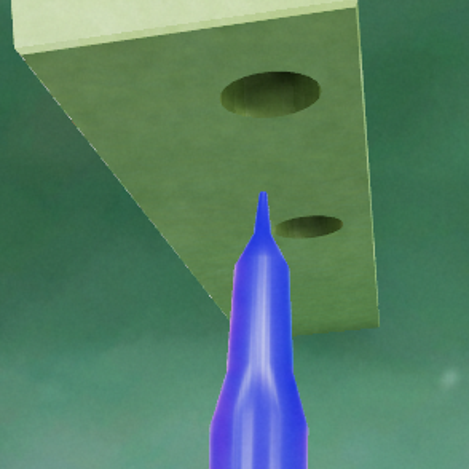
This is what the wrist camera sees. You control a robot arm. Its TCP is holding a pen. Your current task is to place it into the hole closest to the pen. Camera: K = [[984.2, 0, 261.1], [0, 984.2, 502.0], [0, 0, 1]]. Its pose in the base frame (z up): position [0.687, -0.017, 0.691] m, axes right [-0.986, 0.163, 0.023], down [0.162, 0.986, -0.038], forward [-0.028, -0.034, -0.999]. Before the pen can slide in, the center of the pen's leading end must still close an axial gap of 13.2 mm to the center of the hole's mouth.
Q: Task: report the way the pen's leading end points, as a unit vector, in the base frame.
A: [-0.18, -0.97, -0.16]

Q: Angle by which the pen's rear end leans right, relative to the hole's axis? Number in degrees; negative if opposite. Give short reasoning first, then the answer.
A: Leading end at (263, 193)
20 mm back along its center line: (260, 364)
If it were straight, that would be at (276, 371)
The difference has a component of 15.4 px left
At about 9.18 px/mm, that's 15.4 / 9.18 = 1.7 mm
Its rear end leans asin(1.7 / 20) = 5° that way, so its leading end points right
Final answer: -5

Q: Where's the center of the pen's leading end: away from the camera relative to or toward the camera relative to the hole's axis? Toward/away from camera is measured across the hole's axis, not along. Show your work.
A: Leading end at (263, 193), hole at (270, 95)
Gap along the axis ≈ 13.2 mm
Pushed straight in, it lands at (254, 77)
Its miss has a component of 20.0 px toward the camera
Scale that way ≈ 4.0 px/mm
Offset = 20.0 / 4.0 = 5.0 mm
Final answer: toward

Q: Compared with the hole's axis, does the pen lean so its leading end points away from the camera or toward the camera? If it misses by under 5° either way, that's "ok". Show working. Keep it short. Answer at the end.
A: If it were straight, the pen would be seen about 71° from end-on
It's seen about 61° from end-on
Its rear end leans 71 - 61 = 10° toward the camera, so its leading end points away from the camera
Final answer: away

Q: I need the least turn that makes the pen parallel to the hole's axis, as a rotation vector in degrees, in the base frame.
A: [-9, 1, 5]

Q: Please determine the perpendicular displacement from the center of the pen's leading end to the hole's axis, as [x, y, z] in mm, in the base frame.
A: [-2.0, 0.2, -4.9]
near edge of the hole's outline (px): (269, 71)
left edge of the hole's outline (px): (219, 100)
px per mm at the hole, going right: 8.6
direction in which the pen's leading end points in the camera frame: [0.02, -0.98, 0.20]
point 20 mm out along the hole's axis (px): (283, 264)
